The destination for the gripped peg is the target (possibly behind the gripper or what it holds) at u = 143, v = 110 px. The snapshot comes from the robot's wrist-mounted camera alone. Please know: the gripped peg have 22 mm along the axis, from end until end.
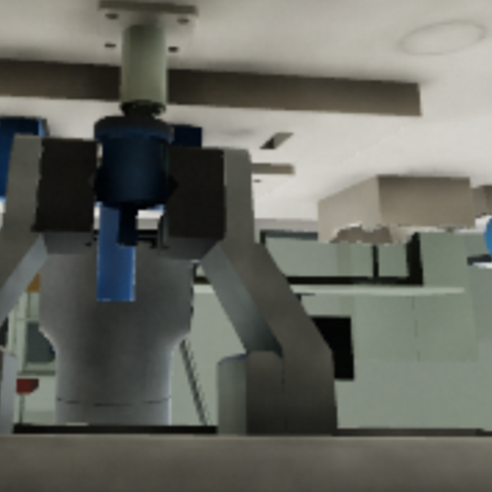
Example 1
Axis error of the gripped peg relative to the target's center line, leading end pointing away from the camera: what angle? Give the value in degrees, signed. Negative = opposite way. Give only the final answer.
-1.6
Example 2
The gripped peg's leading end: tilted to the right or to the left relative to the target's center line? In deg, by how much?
Right, 1.4 degrees
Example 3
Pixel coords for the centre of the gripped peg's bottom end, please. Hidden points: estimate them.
(133, 124)
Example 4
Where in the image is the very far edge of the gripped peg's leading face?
(133, 134)
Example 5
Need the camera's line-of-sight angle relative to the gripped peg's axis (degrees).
74.8 degrees
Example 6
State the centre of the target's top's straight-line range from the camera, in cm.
10.7 cm
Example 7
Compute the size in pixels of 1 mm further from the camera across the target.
1.8
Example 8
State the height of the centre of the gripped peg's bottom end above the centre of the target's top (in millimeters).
1.5 mm
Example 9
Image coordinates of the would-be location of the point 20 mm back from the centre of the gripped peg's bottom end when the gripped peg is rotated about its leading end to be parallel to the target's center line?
(130, 234)
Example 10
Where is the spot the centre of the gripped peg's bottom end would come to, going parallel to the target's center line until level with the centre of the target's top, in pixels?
(133, 117)
